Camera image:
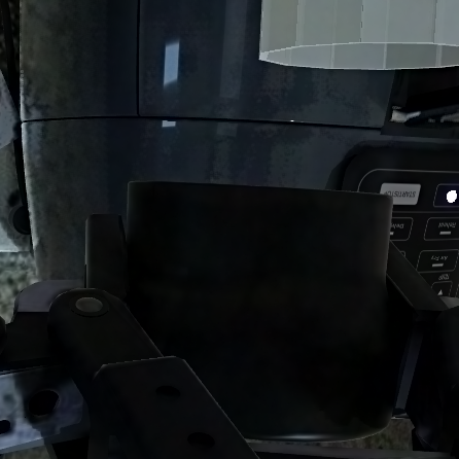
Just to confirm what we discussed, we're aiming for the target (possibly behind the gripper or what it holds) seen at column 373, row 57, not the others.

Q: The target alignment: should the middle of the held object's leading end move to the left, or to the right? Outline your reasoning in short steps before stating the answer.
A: Leading end at (256, 187), target at (373, 57)
Gap along the axis ≈ 24.4 mm
Pushed straight on, it lands at (263, 52)
Its miss has a component of 110.4 px to the left
Scale that way ≈ 5.79 px/mm
Offset = 110.4 / 5.79 = 19.1 mm
=> right

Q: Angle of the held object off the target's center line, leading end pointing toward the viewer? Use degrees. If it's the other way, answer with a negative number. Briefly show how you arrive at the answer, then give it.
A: Leading end at (256, 187)
30 mm back along its center line: (247, 351)
If it were straight, that would be at (247, 349)
The difference has a component of 2.3 px toward the viewer
At about 1.33 px/mm, that's 2.3 / 1.33 = 1.7 mm
Its back end leans asin(1.7 / 30) = 3° that way, so its leading end points away from the viewer
=> -3

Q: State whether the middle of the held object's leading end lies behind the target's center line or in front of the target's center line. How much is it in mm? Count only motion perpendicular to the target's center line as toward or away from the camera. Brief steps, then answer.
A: Leading end at (256, 187), target at (373, 57)
Gap along the axis ≈ 24.4 mm
Pushed straight on, it lands at (263, 52)
Its miss has a component of 4.7 px toward the viewer
Scale that way ≈ 0.68 px/mm
Offset = 4.7 / 0.68 = 6.9 mm
=> 6.9 mm in front

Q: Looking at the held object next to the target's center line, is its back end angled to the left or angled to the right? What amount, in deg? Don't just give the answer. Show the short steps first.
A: Leading end at (256, 187)
30 mm back along its center line: (247, 351)
If it were straight, that would be at (247, 349)
The difference has a component of 0.5 px to the right
At about 5.58 px/mm, that's 0.5 / 5.58 = 0.1 mm
Its back end leans asin(0.1 / 30) = 0° that way
=> 0°
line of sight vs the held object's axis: 89°
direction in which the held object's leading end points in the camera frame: [0.05, -1.00, -0.01]
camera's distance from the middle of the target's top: 15.7 cm
